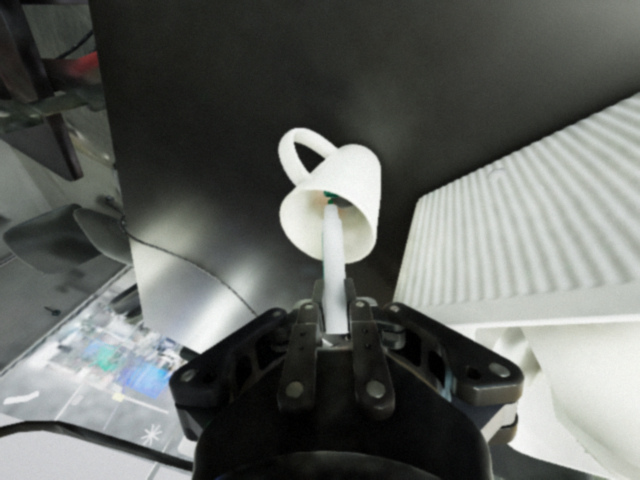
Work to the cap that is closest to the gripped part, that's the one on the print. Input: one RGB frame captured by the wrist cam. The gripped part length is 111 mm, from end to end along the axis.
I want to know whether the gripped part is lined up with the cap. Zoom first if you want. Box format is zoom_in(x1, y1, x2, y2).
zoom_in(270, 160, 370, 260)
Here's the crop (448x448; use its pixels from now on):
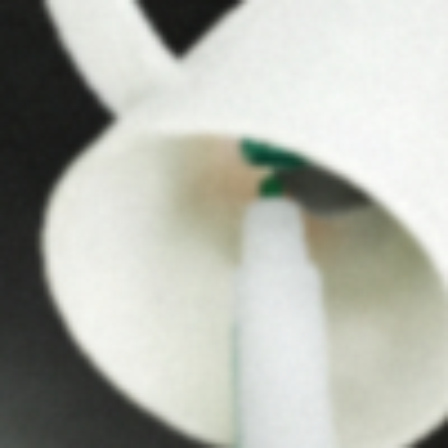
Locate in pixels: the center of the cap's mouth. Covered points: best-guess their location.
[280, 159]
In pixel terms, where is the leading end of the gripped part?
[270, 178]
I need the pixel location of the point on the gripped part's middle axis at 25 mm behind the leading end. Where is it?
[276, 292]
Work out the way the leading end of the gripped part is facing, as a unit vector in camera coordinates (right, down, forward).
[-0.03, -0.95, 0.31]
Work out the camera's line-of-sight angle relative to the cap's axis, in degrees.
76
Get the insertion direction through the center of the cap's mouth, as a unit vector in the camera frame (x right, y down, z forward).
[0.04, -1.00, 0.04]
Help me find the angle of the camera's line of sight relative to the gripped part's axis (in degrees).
62
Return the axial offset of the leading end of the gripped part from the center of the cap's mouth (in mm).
5.0
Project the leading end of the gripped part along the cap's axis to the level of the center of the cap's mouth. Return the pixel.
[271, 153]
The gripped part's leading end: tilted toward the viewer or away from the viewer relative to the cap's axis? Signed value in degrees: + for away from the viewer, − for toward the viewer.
15
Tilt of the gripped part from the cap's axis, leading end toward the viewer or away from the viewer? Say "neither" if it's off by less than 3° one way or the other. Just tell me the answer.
Away
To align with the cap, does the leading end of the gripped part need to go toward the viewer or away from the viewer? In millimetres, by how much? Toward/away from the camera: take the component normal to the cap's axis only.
Can't tell exactly from this view: somewhere between 3.0 mm toward and 12.0 mm away. A closer look or another angle would help.
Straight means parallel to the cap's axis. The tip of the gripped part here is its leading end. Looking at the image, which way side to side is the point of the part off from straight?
Left
